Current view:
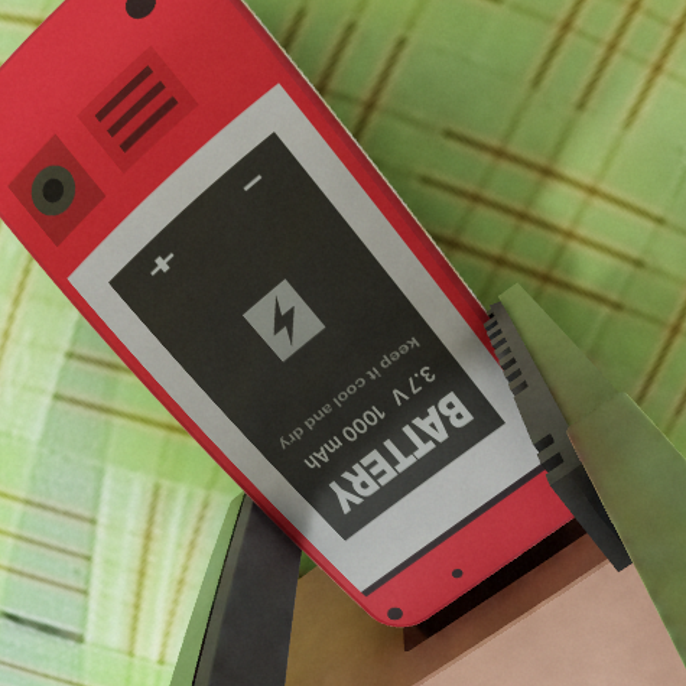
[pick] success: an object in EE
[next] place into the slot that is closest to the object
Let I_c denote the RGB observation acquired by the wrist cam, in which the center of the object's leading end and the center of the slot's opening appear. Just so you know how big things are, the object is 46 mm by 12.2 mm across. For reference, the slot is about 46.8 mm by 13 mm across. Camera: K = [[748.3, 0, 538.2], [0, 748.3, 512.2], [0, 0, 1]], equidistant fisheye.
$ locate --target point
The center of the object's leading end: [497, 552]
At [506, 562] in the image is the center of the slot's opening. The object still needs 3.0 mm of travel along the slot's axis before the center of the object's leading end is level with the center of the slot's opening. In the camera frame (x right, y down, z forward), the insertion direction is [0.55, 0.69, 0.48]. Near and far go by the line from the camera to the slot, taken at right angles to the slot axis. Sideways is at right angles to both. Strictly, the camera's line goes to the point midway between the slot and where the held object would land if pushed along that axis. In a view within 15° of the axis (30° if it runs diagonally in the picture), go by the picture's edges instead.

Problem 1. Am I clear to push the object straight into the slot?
Yes. It's lined up and straight, so slide it straight in.

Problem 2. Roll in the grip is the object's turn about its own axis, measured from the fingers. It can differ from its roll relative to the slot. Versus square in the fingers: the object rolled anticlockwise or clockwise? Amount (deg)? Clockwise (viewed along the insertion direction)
Anticlockwise, 2 deg

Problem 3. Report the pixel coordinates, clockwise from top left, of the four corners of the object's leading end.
[405, 596], [585, 470], [603, 501], [408, 635]

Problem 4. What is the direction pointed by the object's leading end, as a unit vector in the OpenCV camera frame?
[0.55, 0.68, 0.48]

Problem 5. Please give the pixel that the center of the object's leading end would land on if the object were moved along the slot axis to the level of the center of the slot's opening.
[507, 563]

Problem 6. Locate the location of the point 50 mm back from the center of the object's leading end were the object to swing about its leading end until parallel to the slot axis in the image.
[305, 327]
